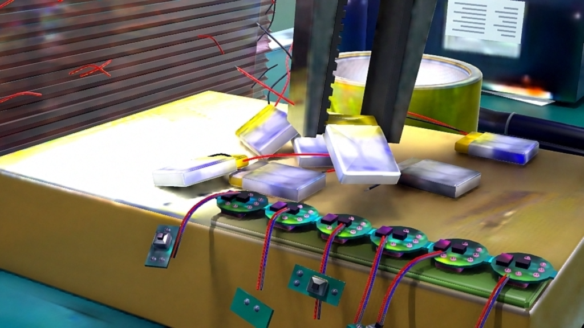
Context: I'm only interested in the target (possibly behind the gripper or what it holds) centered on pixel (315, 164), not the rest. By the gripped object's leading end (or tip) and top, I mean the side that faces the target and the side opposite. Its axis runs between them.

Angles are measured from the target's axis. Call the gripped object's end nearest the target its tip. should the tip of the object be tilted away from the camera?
no

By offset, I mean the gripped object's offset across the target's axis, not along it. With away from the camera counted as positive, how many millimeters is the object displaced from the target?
-26.9 mm

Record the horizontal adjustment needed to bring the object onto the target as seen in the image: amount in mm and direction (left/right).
4.0 mm right

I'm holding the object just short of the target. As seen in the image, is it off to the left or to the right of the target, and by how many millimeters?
To the left, 4.0 mm

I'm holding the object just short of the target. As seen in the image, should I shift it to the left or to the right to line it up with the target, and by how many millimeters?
To the right, 4.0 mm

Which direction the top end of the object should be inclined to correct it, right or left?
It should be inclined to the left.

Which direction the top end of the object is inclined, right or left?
It is inclined to the right.

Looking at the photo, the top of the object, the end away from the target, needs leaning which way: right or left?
left
